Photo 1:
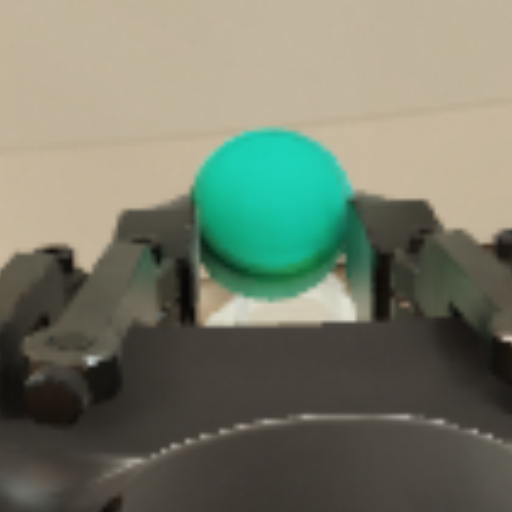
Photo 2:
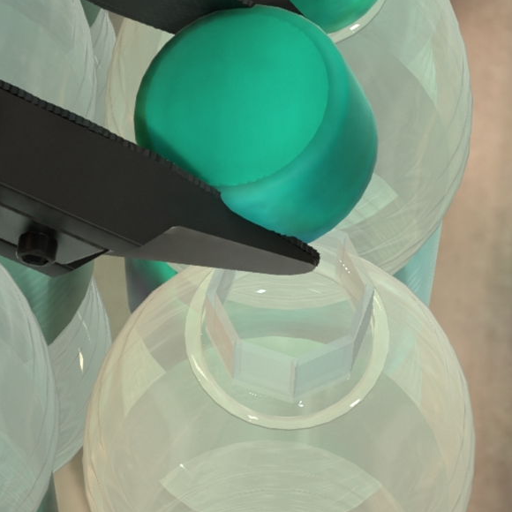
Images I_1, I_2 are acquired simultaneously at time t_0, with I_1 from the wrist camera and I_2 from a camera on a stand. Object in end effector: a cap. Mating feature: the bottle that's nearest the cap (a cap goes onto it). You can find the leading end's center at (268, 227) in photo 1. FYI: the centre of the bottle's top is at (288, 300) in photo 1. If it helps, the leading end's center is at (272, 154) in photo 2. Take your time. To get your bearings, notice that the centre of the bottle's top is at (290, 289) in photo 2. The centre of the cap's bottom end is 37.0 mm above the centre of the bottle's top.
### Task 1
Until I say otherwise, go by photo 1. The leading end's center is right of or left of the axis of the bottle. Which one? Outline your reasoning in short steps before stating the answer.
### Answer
Leading end at (268, 227), bottle at (288, 300)
Gap along the axis ≈ 37.0 mm
Pushed straight on, it lands at (275, 316)
Its miss has a component of 14.3 px left
Scale that way ≈ 4.51 px/mm
Offset = 14.3 / 4.51 = 3.2 mm
Final answer: left
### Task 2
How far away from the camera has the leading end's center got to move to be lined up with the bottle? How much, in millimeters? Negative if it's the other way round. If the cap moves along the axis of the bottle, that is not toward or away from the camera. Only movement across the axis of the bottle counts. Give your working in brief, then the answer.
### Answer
Photo 1: leading end at (268, 227), bottle at (288, 300)
Photo 2: leading end at (272, 154), bottle at (290, 289)
Let g be the gap along the axis, d the offset away from photo 1's camera, and s the offset to the right in photo 1
s ≈ -3.2 mm
In photo 1 it looks 14.8 mm out along the axis: 0.5 g + 0.87 d + 0.01 s = 14.8
In photo 2 it looks -3.8 mm across the axis (right is positive): 1.0 d - 0.08 s = -3.8
Solving: g = 36.7 mm, d = -4.1 mm
Final answer: 4.1
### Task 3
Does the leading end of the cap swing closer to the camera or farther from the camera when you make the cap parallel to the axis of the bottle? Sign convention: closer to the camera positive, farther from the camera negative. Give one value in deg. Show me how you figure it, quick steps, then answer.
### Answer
Leading end at (268, 227)
10 mm back along its center line: (270, 212)
If it were straight, that would be at (266, 198)
The difference has a component of 12.4 px closer to the camera
At about 4.28 px/mm, that's 12.4 / 4.28 = 2.9 mm
Its top leans asin(2.9 / 10) = 17° that way, so its leading end points farther from the camera
Final answer: 17
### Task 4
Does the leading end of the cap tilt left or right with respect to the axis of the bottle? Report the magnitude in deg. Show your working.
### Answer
Leading end at (268, 227)
10 mm back along its center line: (270, 212)
If it were straight, that would be at (266, 198)
The difference has a component of 3.4 px right
At about 5.27 px/mm, that's 3.4 / 5.27 = 0.6 mm
Its top leans asin(0.6 / 10) = 3° that way, so its leading end points left
Final answer: left, 3°
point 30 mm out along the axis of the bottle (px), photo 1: (284, 228)
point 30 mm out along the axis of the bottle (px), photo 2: (296, 200)
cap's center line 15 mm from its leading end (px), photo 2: (241, 107)
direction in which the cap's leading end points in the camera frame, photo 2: [0.26, 0.39, 0.89]
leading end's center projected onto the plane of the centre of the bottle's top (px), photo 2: (266, 266)
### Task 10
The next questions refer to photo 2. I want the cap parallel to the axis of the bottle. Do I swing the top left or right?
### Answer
right
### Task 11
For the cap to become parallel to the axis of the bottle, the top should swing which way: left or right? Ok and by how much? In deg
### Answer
right, 17°
